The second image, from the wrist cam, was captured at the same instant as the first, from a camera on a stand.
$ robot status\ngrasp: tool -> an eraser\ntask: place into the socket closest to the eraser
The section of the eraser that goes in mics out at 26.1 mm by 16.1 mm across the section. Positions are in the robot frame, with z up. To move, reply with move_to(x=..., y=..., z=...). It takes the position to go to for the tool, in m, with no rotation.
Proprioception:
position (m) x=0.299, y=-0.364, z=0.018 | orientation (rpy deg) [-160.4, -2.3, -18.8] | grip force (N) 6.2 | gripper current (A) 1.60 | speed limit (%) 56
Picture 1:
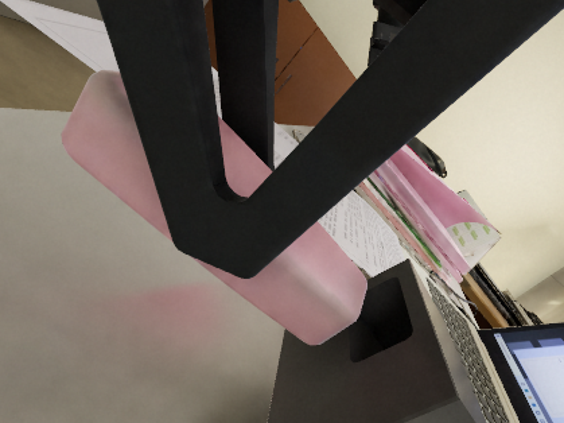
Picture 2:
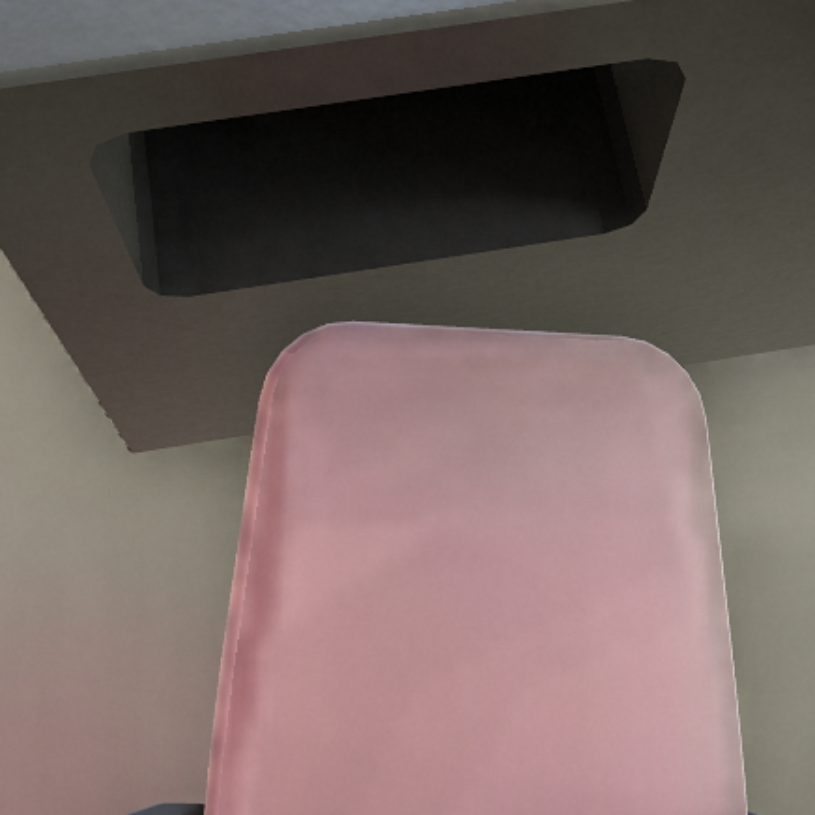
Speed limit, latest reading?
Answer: 56%
